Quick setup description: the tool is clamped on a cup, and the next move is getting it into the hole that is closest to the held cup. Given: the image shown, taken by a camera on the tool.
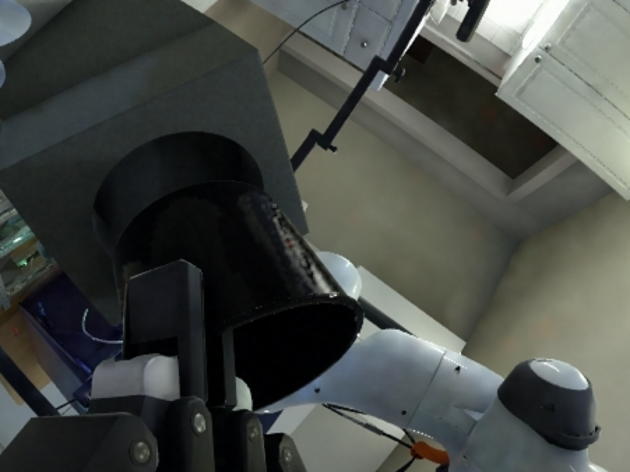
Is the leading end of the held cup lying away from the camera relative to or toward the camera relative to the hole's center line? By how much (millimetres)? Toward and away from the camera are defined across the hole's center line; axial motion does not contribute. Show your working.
Leading end at x=198, y=245, hole at x=181, y=211
Gap along the axis ≈ 14.6 mm
Pushed straight in, it lands at x=188, y=224
Its miss has a component of 14.2 px away from the camera
Scale that way ≈ 1.79 px/mm
Offset = 14.2 / 1.79 = 7.9 mm
So: away, 7.9 mm
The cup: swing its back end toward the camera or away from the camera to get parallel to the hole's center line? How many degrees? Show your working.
Leading end at x=198, y=245
50 mm back along its center line: x=245, y=348
If it were straight, that would be at x=244, y=341
The difference has a component of 7.3 px away from the camera
At about 1.53 px/mm, that's 7.3 / 1.53 = 4.8 mm
Its back end leans asin(4.8 / 50) = 6° that way, so its leading end points toward the camera
So: toward, 6°
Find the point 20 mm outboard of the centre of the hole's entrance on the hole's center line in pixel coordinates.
x=195, y=241
